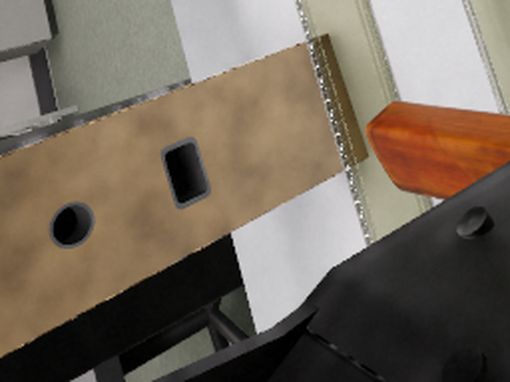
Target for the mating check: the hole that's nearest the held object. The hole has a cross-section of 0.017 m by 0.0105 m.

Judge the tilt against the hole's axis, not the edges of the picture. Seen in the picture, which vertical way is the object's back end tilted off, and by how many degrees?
Down, 9°
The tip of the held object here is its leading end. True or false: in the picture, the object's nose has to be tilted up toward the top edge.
False
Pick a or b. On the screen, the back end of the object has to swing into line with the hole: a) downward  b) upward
b
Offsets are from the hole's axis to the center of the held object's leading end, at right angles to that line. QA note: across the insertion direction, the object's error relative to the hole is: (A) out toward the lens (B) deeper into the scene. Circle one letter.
A
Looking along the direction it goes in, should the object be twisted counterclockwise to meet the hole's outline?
No.
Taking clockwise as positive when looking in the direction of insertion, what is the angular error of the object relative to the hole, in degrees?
-16°
